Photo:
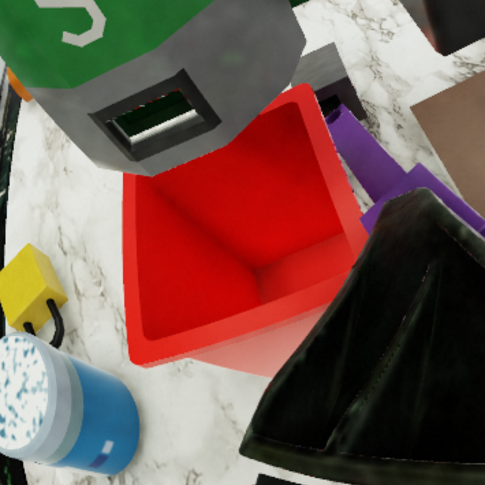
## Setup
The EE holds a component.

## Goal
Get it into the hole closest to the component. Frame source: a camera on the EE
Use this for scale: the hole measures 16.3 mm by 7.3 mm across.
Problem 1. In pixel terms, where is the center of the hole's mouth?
(324, 106)
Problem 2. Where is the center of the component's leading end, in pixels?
(333, 115)
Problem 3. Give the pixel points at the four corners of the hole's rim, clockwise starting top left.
(306, 107), (336, 94), (342, 105), (313, 119)
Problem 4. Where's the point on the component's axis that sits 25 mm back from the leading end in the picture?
(346, 133)
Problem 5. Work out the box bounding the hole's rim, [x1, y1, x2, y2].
[306, 94, 342, 119]
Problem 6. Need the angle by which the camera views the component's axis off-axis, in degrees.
23
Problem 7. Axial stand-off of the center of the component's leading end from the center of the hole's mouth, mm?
7.8 mm
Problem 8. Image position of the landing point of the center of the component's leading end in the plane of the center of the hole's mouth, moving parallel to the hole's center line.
(331, 108)
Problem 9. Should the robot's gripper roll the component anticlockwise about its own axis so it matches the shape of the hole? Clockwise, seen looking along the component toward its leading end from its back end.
No
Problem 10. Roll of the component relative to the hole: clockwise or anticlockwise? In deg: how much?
15° anticlockwise
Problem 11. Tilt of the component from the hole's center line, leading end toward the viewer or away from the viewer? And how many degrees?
5° away
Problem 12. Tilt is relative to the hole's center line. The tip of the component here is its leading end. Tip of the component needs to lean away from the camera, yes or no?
No
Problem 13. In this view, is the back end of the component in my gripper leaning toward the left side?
No
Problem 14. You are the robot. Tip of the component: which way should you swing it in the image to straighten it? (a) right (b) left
a
